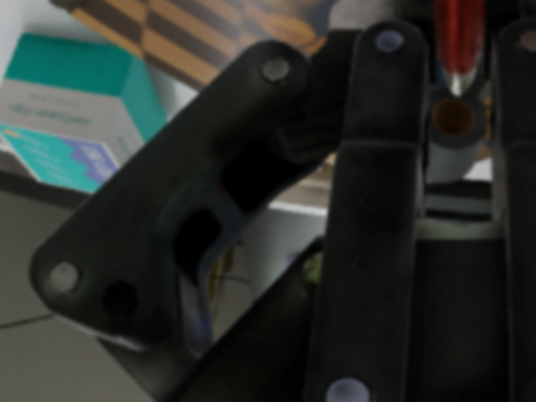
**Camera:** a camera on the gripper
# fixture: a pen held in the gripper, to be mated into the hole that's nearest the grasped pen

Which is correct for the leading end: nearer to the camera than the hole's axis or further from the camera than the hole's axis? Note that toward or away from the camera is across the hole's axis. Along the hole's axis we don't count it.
further

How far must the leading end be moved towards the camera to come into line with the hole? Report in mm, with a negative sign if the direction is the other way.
3

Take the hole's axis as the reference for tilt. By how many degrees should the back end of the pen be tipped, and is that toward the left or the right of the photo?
8°, toward the right.

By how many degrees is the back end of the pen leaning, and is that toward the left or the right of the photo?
8°, toward the left.

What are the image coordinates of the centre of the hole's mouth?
(453, 117)

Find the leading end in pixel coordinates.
(458, 90)

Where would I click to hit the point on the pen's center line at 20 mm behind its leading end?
(459, 49)

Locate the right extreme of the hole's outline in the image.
(472, 122)

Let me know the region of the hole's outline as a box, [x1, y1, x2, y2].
[433, 100, 472, 134]

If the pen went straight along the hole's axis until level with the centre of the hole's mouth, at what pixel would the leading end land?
(453, 109)

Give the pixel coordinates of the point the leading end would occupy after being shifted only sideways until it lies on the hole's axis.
(458, 98)

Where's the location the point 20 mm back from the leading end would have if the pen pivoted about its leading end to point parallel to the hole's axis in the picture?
(469, 51)
